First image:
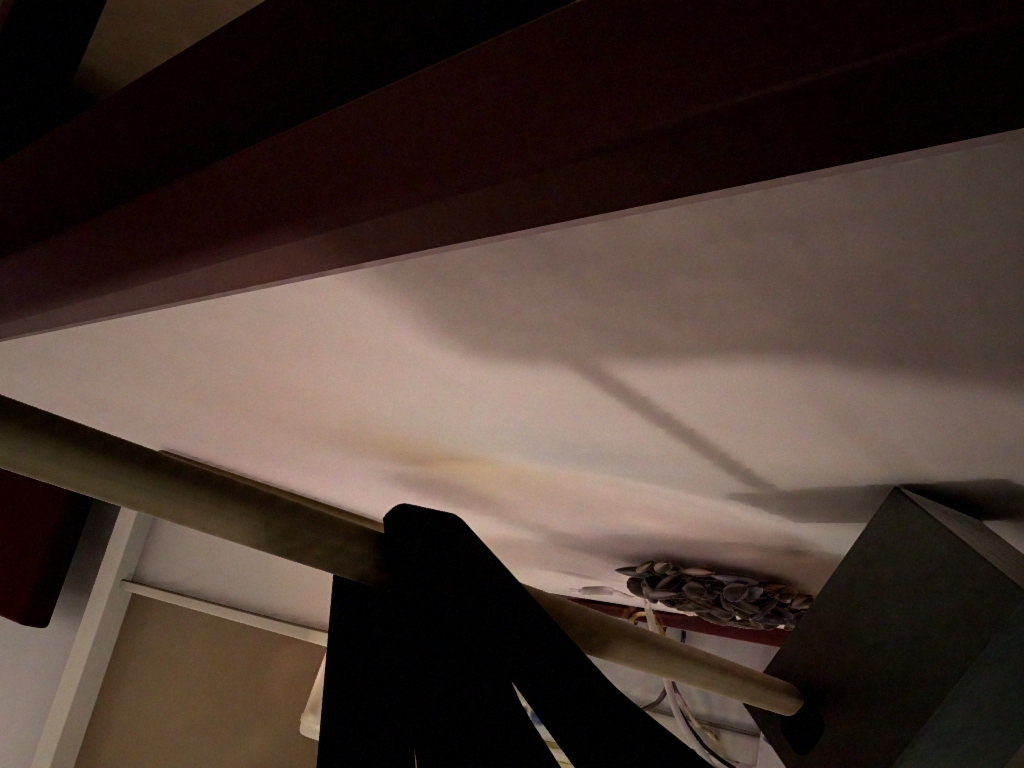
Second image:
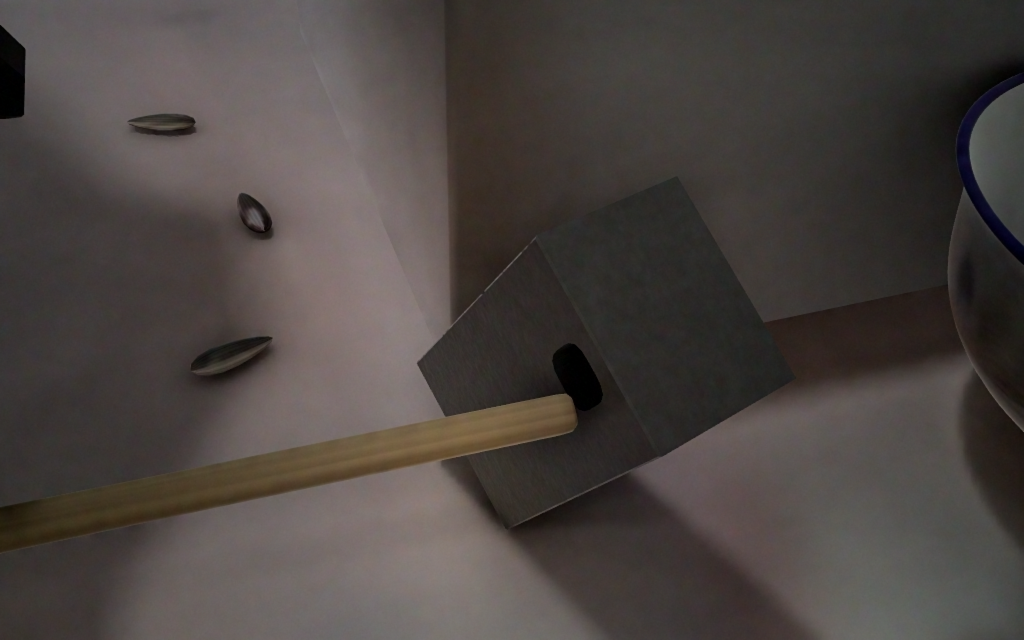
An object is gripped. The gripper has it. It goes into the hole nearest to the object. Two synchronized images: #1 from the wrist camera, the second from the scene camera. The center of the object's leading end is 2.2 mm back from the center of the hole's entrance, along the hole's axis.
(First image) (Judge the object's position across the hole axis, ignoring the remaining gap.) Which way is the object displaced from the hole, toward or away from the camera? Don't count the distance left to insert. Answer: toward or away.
away
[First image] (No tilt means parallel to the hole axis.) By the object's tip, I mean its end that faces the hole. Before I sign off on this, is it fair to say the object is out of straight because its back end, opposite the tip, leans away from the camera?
No
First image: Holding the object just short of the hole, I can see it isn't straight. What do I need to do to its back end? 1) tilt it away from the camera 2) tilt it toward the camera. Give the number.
1
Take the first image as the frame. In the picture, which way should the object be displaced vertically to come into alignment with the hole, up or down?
Down
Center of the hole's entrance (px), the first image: (801, 725)
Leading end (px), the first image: (790, 700)
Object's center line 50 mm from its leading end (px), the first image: (699, 668)
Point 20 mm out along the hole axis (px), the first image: (741, 712)
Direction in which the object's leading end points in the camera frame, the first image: [0.60, 0.38, 0.70]
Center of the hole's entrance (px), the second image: (576, 377)
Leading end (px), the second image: (573, 411)
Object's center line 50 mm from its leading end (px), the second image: (288, 471)
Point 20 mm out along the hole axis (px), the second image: (484, 424)
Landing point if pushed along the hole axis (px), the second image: (583, 406)
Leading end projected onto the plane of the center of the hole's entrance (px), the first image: (797, 701)
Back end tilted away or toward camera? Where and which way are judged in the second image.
away
